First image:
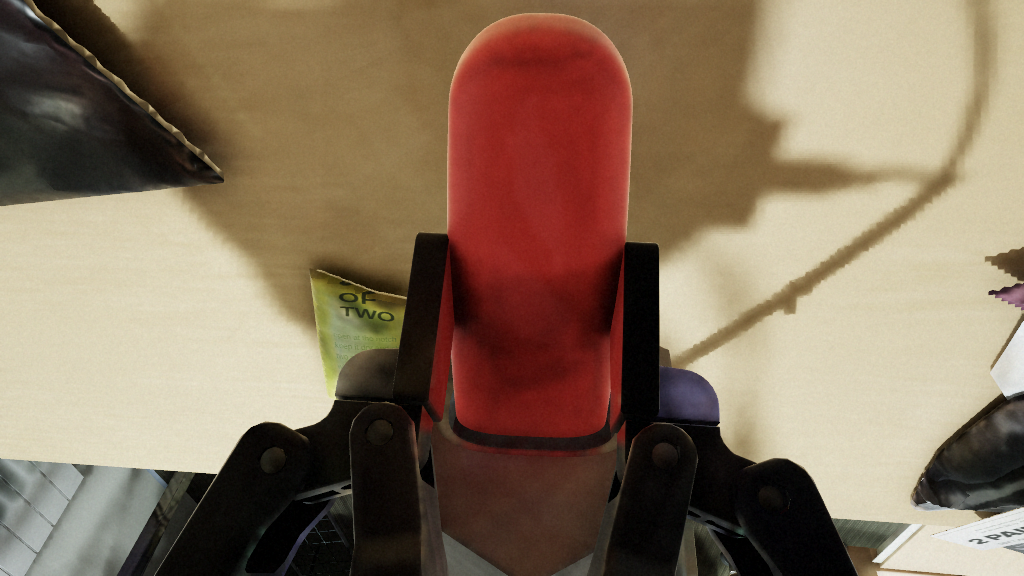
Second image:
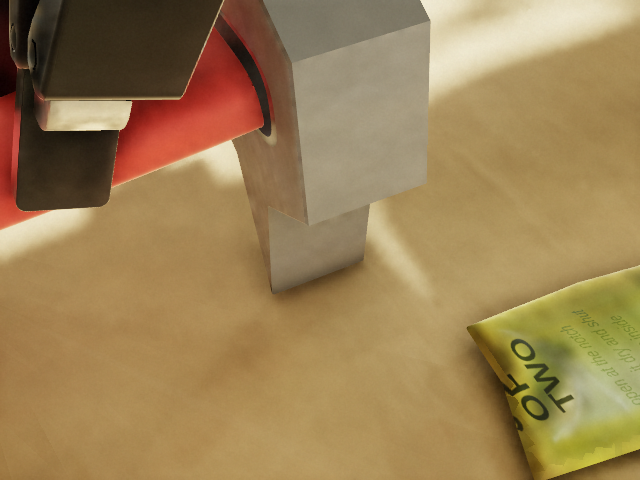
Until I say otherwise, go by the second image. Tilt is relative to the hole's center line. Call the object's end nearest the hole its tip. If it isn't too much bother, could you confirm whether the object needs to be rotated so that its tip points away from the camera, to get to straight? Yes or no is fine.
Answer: Yes

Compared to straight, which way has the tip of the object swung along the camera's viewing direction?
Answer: Toward the camera

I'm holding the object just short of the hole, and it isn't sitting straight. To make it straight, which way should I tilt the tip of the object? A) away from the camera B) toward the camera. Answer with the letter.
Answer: A

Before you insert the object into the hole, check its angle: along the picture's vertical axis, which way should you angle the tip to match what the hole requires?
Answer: Down

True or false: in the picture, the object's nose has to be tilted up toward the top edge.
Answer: False

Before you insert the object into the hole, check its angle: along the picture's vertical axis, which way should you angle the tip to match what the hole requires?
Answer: Down

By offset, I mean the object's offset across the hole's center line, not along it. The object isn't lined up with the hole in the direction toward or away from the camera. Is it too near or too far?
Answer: Too near

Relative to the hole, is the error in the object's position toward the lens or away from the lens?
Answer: Toward the lens

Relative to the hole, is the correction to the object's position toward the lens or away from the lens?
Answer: Away from the lens
